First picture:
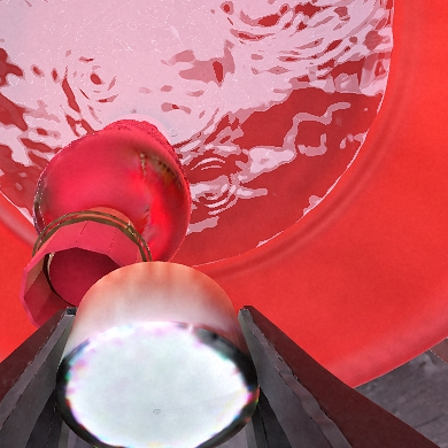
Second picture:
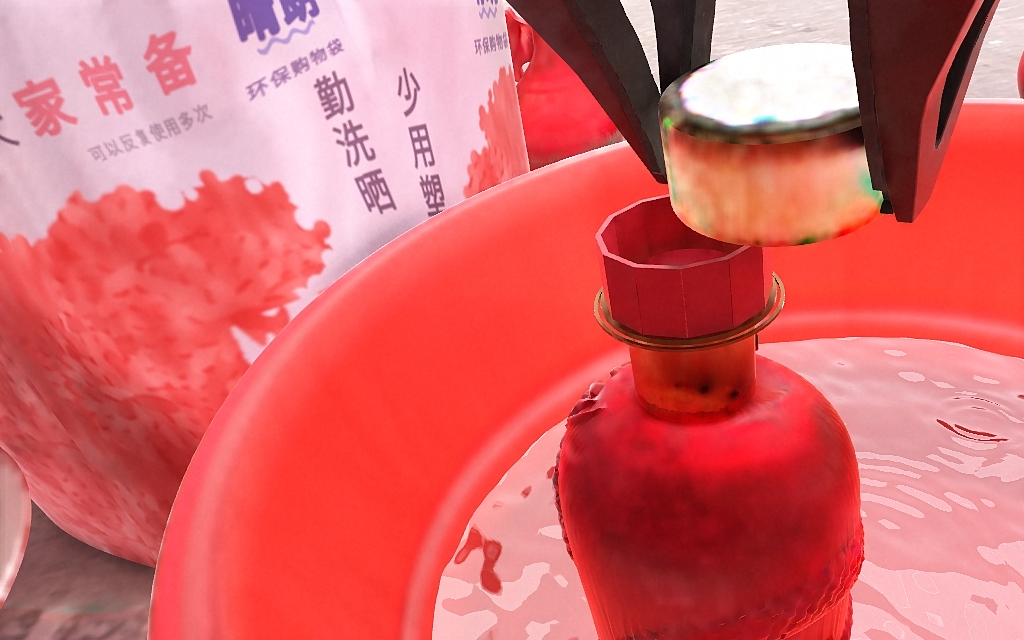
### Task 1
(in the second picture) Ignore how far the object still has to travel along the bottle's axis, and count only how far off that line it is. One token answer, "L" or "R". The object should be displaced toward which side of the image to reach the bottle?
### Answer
L
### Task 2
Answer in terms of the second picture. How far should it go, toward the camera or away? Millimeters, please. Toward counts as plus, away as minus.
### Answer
-11.6 mm
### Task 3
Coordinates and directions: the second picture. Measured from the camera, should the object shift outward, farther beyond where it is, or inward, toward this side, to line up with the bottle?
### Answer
Outward
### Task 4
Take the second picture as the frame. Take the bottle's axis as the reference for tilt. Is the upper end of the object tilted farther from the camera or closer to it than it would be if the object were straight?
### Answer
closer
